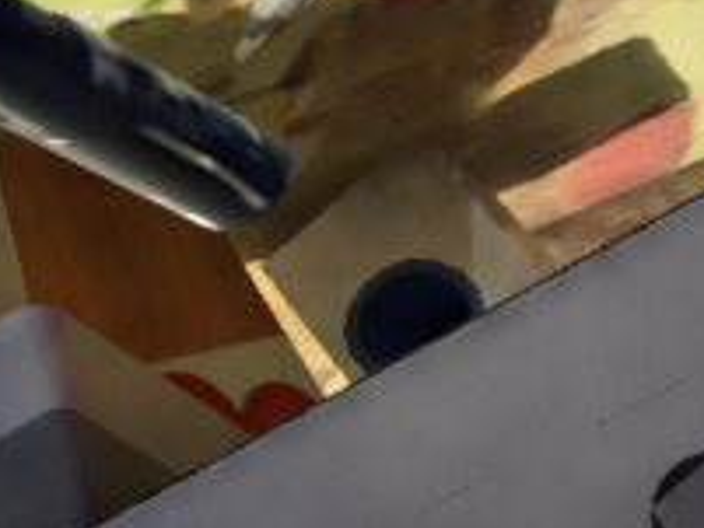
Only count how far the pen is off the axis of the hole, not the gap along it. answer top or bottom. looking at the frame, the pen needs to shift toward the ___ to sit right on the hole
bottom

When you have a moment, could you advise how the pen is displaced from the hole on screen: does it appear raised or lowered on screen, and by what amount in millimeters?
Raised, 6.0 mm

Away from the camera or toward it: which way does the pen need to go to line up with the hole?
away

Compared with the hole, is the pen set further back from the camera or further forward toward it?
Further forward

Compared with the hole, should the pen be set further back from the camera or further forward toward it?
Further back

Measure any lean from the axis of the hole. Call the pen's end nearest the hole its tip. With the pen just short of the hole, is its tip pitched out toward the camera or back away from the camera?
Out toward the camera

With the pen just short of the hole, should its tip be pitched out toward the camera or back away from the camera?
Back away from the camera
